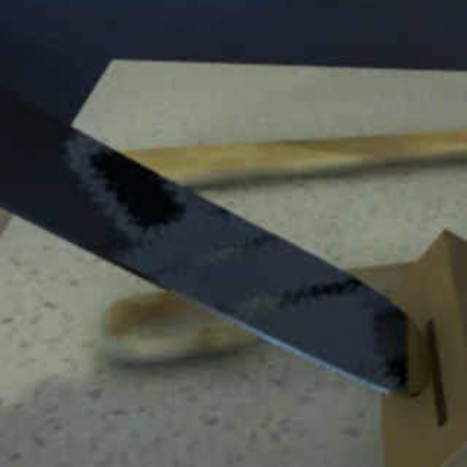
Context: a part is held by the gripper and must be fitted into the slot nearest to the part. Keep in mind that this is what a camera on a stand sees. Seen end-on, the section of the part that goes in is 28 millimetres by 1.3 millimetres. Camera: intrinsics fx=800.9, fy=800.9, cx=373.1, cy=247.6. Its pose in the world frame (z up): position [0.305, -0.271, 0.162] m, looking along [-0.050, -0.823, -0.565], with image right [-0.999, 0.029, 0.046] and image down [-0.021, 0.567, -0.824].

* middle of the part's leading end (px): [431, 364]
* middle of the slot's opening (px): [435, 368]

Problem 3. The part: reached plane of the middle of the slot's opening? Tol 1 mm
yes
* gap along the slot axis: 0.2 mm
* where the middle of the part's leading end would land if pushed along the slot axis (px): [432, 364]
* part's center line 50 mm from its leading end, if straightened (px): [200, 248]

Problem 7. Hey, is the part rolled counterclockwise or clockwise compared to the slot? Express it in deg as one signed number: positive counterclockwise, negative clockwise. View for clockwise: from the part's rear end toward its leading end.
-3

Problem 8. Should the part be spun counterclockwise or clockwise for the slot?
Counterclockwise

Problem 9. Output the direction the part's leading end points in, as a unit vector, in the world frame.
[-0.86, 0.00, -0.52]

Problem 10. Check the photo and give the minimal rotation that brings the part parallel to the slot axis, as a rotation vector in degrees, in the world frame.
[0, 0, 0]

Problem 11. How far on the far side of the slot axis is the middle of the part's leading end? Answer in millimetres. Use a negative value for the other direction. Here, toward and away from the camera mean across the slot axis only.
1.7

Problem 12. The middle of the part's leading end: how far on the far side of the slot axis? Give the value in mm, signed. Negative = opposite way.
1.7

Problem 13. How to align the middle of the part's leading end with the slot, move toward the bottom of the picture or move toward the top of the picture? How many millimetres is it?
down, 0.5 mm

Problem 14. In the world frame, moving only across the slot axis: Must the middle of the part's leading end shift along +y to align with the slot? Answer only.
yes
